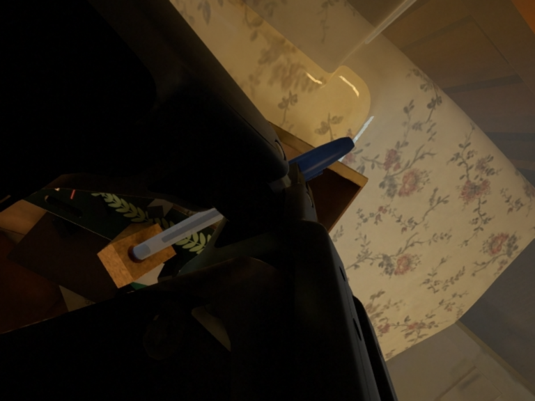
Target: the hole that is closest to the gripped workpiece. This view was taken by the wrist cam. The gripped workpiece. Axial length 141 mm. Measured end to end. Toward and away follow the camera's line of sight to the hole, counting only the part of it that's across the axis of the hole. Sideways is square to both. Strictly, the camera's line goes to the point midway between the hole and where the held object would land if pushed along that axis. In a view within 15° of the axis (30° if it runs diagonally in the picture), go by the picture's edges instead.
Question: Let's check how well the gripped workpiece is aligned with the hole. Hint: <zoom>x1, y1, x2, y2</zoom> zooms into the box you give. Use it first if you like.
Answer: <zoom>100, 200, 200, 300</zoom>
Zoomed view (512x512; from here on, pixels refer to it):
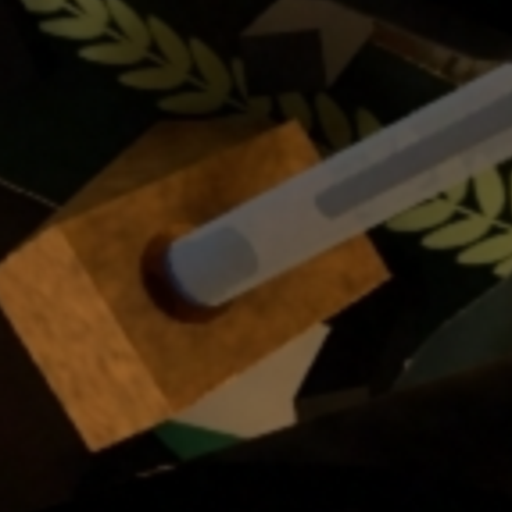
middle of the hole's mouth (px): (191, 273)
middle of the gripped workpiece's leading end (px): (186, 277)
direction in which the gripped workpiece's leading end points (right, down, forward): [-0.86, 0.43, 0.27]
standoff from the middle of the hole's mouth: 3 mm
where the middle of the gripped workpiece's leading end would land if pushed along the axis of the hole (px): (175, 283)
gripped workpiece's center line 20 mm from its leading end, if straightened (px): (264, 232)

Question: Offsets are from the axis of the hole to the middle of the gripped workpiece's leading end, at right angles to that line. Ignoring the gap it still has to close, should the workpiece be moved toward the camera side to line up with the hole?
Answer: No

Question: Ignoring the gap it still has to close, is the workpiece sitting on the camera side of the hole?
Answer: Yes

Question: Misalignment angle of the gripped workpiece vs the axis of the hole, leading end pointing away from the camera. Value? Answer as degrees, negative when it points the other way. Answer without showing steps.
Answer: -15
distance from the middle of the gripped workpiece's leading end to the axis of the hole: 2 mm
